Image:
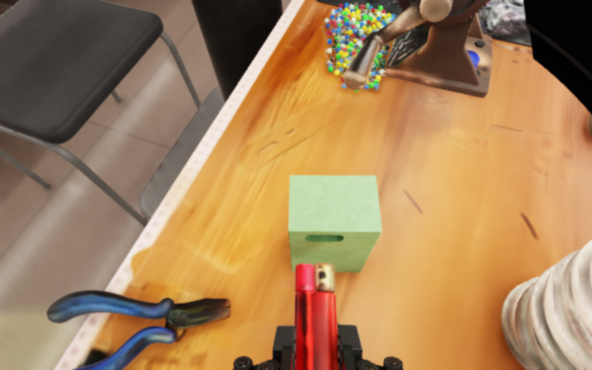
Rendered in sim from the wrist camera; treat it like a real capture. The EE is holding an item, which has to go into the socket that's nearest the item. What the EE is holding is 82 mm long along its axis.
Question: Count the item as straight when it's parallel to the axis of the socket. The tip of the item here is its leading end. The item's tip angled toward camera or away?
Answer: away
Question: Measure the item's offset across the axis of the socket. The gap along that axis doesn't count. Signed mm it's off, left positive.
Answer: 5.7 mm
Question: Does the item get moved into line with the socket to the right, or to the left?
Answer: right
